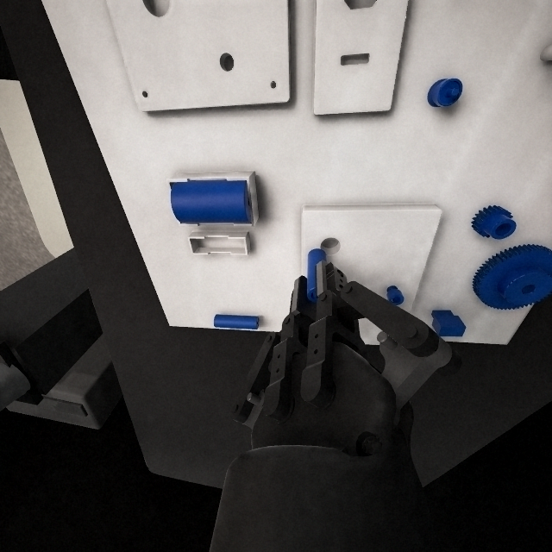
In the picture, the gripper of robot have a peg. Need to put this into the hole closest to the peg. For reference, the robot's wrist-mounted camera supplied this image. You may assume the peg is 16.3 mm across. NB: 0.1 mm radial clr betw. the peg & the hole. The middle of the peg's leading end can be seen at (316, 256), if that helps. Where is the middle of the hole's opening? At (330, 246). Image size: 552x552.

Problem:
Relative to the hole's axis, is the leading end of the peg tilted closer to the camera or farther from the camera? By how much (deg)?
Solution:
6.7 degrees closer
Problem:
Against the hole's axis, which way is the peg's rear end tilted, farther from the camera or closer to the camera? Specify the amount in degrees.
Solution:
6.7 degrees farther
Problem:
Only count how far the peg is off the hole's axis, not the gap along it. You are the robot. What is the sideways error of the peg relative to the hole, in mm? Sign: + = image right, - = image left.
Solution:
-11.9 mm
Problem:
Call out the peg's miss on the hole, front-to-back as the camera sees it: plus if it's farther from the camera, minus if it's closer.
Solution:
+6.5 mm
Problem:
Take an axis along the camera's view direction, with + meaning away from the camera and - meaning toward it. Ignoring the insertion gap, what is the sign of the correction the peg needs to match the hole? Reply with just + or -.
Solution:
-
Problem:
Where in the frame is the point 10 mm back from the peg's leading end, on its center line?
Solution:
(317, 263)
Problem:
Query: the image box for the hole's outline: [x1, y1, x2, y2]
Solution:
[320, 237, 340, 255]
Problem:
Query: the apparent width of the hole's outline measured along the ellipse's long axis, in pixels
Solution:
20
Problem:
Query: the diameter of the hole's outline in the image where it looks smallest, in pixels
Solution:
17
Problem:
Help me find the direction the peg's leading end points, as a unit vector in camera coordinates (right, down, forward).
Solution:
[0.10, -0.65, 0.75]
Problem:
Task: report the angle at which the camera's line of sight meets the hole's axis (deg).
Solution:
27.5
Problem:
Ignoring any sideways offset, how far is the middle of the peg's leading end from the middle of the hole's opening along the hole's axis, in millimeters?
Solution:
2.8 mm
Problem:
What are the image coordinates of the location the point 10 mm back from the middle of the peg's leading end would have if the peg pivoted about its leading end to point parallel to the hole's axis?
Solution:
(317, 261)
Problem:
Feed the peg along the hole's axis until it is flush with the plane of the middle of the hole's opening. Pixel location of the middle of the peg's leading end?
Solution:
(316, 254)
